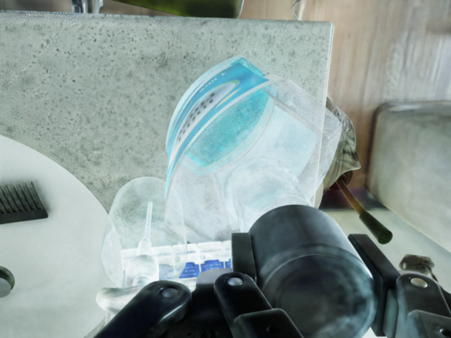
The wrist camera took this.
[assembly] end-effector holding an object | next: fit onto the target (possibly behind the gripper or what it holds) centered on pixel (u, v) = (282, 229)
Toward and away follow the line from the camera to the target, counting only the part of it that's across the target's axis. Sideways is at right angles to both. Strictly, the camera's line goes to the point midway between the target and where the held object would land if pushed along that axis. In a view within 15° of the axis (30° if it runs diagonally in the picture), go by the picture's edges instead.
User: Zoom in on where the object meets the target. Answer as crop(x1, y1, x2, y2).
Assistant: crop(200, 128, 410, 338)
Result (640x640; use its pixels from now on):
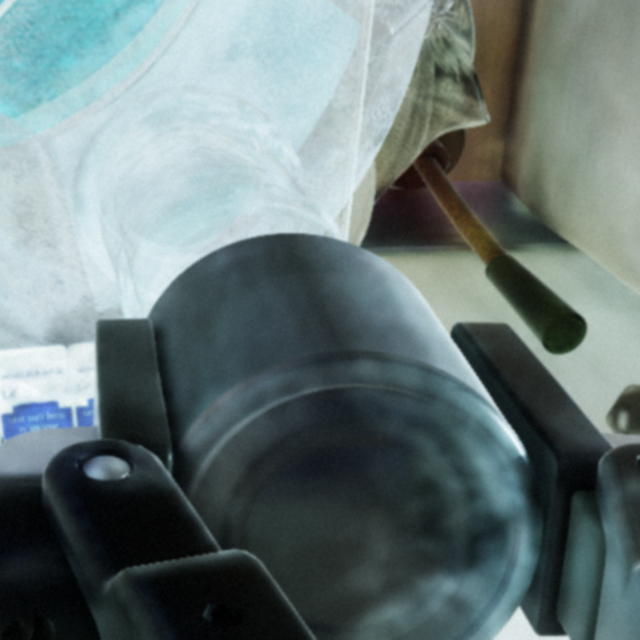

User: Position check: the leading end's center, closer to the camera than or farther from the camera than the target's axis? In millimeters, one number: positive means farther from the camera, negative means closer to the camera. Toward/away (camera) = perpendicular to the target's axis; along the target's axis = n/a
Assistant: 0

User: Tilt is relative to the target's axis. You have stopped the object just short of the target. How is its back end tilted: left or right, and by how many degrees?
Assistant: Left, 3°

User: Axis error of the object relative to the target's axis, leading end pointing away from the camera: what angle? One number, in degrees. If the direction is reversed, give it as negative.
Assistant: 11

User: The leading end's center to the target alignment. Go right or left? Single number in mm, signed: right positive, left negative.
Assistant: 0
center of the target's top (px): (250, 309)
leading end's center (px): (288, 376)
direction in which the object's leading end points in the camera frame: [0.00, -0.21, 0.98]
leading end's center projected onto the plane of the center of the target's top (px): (250, 307)
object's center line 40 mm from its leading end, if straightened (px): (395, 571)
